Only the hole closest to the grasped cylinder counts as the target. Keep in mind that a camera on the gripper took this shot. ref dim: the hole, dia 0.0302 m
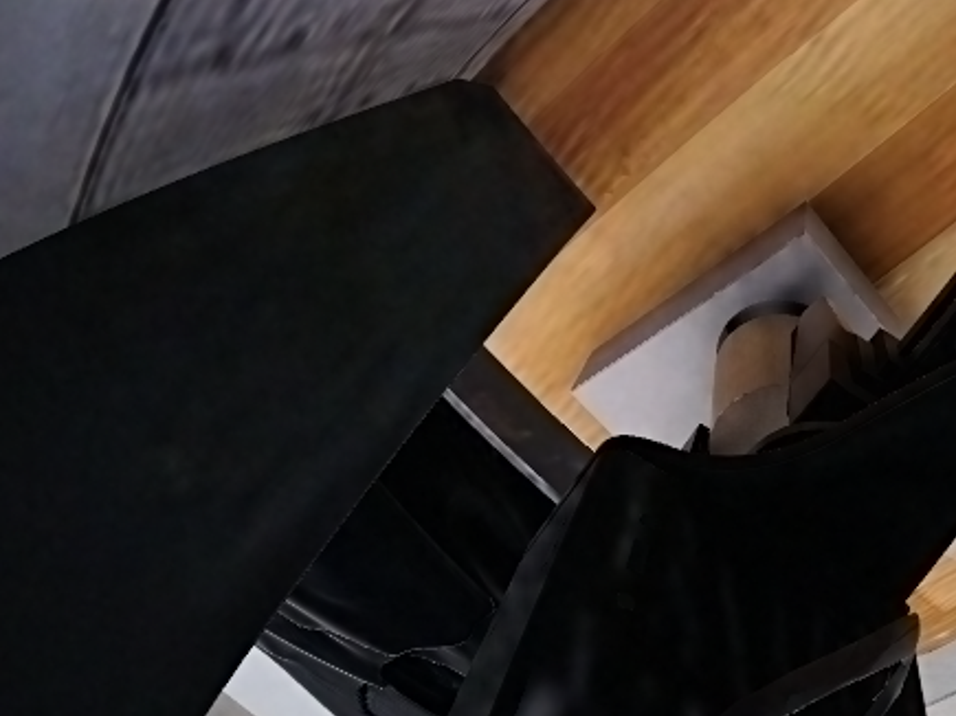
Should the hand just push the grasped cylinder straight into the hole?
Not yet. Tilt the grasped cylinder's tail end 4.6° left, pivoting on its leading end. Then guide it straight in.
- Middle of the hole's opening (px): (779, 356)
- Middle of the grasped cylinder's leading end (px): (778, 370)
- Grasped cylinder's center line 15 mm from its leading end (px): (781, 405)
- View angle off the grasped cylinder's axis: 30.3°
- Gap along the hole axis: 6 mm
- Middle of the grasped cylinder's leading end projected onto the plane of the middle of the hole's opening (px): (779, 357)
